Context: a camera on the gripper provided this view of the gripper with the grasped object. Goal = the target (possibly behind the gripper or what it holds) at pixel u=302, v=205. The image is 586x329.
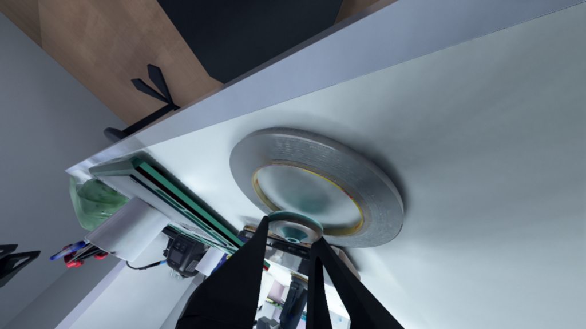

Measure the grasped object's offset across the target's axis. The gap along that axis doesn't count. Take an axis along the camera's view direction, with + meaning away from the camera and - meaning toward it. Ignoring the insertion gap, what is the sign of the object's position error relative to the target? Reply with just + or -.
+
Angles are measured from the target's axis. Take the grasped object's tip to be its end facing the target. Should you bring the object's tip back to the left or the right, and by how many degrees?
The right, 10.7°
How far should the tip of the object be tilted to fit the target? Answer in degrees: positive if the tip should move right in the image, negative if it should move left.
+10.7°
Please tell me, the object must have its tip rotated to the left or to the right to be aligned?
To the right.
